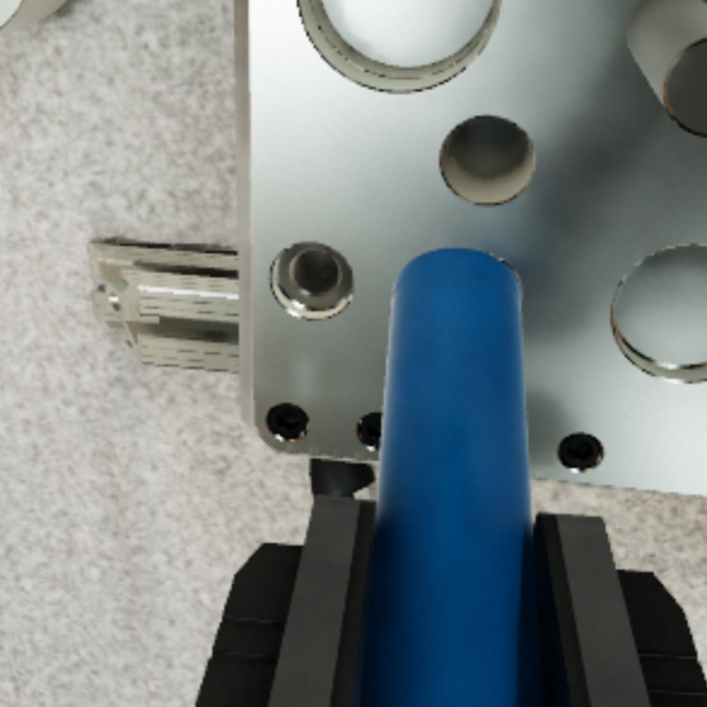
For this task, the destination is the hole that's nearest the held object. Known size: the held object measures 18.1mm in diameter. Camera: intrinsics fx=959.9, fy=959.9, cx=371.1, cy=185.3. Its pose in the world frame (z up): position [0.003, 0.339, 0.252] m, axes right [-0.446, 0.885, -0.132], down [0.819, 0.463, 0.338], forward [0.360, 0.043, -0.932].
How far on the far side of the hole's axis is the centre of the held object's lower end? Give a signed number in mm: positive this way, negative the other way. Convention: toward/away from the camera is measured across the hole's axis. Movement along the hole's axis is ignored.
0
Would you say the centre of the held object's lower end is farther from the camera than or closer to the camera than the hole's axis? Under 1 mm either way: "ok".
ok
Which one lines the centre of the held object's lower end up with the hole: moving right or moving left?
Right
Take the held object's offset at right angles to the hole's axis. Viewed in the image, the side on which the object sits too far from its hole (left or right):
Left
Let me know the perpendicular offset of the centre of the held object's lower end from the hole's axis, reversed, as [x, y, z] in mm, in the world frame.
[-1.3, 3.0, 0.0]
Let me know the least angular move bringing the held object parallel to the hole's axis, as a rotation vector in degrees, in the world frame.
[12, -18, 0]
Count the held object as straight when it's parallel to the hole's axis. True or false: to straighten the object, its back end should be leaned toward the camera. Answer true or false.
true
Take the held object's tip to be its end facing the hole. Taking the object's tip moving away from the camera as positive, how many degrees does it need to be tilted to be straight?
21°
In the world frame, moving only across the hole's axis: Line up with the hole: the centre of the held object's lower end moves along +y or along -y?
+y
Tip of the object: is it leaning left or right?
Left.
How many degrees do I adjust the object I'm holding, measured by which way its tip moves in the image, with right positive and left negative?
4°
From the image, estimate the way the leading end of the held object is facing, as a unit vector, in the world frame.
[-0.30, -0.21, -0.93]
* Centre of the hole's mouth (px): (487, 161)
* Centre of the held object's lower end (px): (455, 289)
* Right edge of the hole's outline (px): (533, 165)
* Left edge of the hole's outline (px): (441, 157)
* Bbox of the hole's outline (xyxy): [441, 116, 533, 204]
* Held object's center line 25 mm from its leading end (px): (454, 438)
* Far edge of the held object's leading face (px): (451, 330)
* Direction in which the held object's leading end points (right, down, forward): [0.08, -0.66, 0.75]
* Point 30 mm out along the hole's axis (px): (483, 215)
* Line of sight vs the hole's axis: 18°
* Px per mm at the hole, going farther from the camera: 4.7
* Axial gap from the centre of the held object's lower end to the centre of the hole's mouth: 60 mm
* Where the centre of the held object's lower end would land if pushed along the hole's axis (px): (470, 159)
